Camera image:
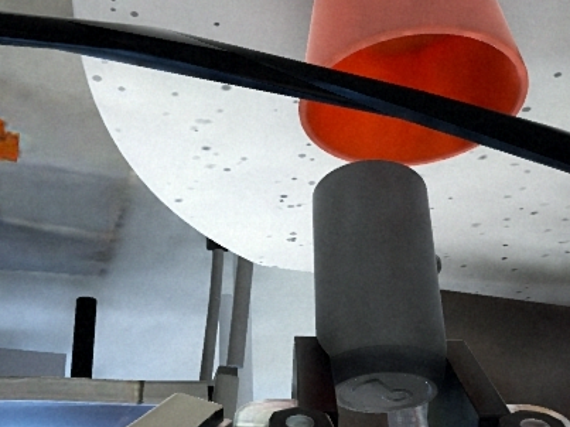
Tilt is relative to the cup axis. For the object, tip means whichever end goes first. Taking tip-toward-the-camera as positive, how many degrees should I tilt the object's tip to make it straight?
8 degrees

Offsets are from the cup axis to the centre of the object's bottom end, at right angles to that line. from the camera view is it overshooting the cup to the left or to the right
to the left
